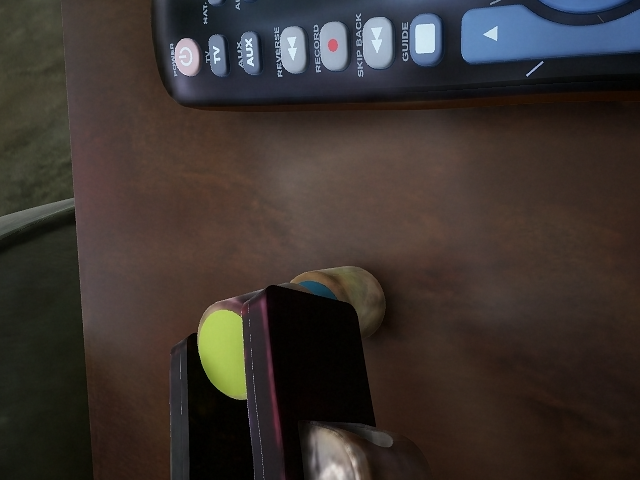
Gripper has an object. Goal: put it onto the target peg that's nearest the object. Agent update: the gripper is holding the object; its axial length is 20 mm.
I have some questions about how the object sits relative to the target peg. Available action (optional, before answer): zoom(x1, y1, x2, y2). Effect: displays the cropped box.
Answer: zoom(190, 210, 390, 410)
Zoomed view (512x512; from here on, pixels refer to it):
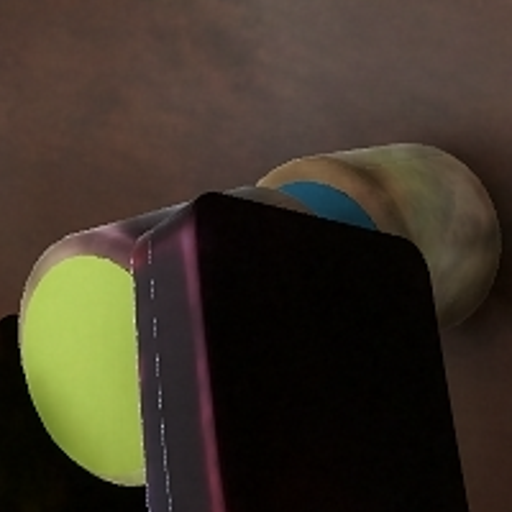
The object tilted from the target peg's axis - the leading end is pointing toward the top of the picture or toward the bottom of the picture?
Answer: up
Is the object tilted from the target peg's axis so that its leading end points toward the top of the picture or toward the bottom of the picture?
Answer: up
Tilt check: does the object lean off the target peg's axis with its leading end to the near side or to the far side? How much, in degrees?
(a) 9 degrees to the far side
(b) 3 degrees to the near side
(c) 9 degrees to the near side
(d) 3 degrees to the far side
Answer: c
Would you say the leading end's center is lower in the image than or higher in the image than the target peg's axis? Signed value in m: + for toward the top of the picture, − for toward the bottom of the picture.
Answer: -0.0017
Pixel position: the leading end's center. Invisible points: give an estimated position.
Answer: (274, 296)
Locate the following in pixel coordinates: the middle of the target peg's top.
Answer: (313, 264)
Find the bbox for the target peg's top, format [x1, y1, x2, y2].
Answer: [226, 157, 407, 371]
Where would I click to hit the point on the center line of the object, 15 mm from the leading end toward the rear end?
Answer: (141, 346)
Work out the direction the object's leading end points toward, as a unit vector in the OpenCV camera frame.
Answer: [0.62, -0.13, 0.77]
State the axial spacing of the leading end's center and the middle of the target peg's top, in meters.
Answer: 0.0066 m
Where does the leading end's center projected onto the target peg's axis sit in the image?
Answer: (271, 275)
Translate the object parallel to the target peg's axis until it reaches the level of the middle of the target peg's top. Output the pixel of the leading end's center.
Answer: (317, 284)
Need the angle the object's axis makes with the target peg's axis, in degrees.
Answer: 10 degrees
